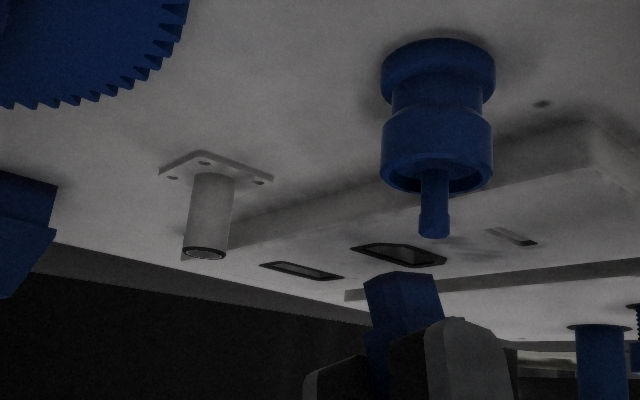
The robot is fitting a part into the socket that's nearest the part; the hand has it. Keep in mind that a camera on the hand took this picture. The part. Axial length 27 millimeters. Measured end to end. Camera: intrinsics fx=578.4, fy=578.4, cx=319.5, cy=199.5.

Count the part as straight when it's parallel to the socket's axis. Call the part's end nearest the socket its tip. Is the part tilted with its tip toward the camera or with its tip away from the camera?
It's tilted 4.3° with its tip away from the camera.
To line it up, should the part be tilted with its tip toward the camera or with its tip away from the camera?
Tilt it 4.3° with its tip toward the camera.
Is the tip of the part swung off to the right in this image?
No.
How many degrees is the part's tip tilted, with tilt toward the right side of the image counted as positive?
-16.8°
